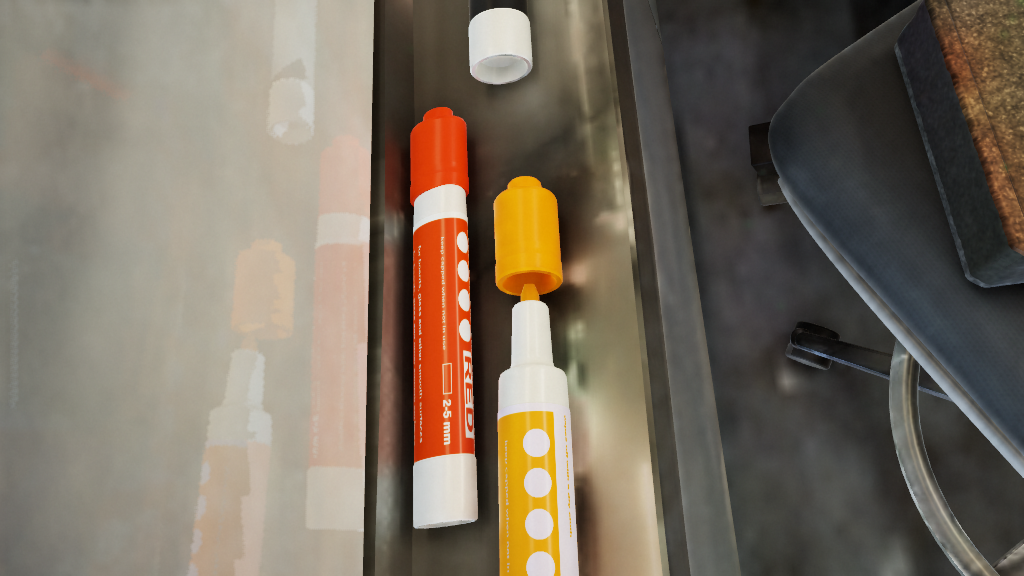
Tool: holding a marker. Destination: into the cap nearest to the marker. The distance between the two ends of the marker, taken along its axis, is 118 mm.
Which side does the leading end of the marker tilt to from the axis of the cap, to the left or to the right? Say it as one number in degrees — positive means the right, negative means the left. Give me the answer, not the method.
1

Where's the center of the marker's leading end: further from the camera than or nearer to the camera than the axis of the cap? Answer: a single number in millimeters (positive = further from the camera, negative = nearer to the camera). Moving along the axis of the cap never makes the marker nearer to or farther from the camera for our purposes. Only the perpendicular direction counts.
-3.4

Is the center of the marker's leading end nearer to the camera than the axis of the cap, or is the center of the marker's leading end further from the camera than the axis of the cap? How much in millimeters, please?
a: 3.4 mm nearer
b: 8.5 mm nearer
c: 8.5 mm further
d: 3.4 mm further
a

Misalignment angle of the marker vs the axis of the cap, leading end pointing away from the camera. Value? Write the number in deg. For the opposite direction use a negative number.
3

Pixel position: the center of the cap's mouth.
[529, 283]

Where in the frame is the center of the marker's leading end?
[529, 284]

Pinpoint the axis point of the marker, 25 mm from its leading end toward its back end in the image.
[532, 375]

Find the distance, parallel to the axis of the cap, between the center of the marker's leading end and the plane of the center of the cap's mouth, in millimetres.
1.8 mm
